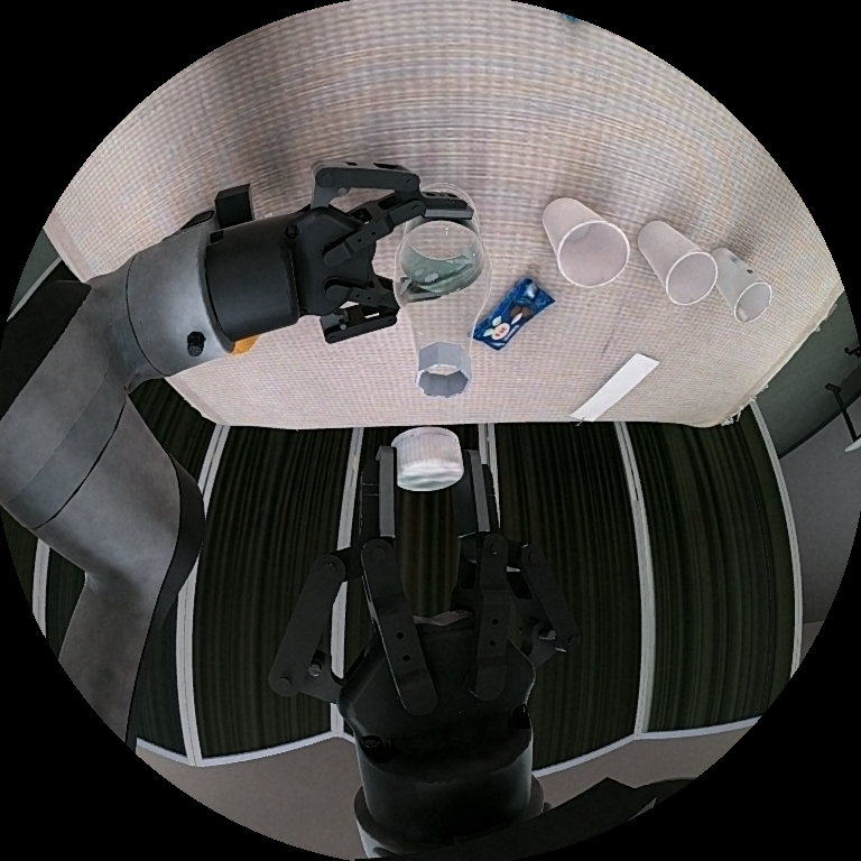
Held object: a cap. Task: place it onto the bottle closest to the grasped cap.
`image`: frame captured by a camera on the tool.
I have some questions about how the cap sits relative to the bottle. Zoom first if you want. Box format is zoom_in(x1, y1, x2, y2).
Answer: zoom_in(360, 340, 540, 520)
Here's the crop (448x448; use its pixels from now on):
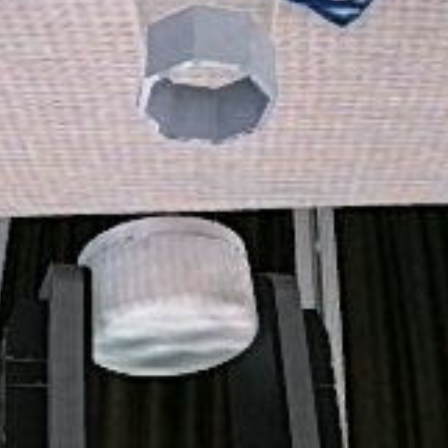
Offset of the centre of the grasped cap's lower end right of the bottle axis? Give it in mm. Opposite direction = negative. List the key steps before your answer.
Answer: Leading end at (161, 262), bottle at (206, 105)
Gap along the axis ≈ 23.6 mm
Pushed straight on, it lands at (165, 156)
Its miss has a component of 40.1 px left
Scale that way ≈ 5.21 px/mm
Offset = 40.1 / 5.21 = 7.7 mm
=> -7.7
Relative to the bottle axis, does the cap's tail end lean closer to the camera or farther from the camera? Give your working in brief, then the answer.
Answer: If it were straight, the cap would be seen about 64° from end-on
It's seen about 60° from end-on
Its tail end leans 64 - 60 = 4° closer to the camera, so its leading end points farther from the camera
=> closer
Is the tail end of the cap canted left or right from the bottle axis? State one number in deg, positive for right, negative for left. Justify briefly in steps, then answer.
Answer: Leading end at (161, 262)
10 mm back along its center line: (166, 310)
If it were straight, that would be at (160, 312)
The difference has a component of 6.7 px right
At about 5.55 px/mm, that's 6.7 / 5.55 = 1.2 mm
Its tail end leans asin(1.2 / 10) = 7° that way, so its leading end points left
=> 7
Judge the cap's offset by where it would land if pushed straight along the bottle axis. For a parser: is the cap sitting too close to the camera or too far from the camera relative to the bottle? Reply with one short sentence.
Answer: It is too far from the camera.
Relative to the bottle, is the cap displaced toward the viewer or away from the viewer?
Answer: Away from the viewer
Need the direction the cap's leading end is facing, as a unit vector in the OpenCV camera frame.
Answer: [-0.10, -0.83, 0.54]
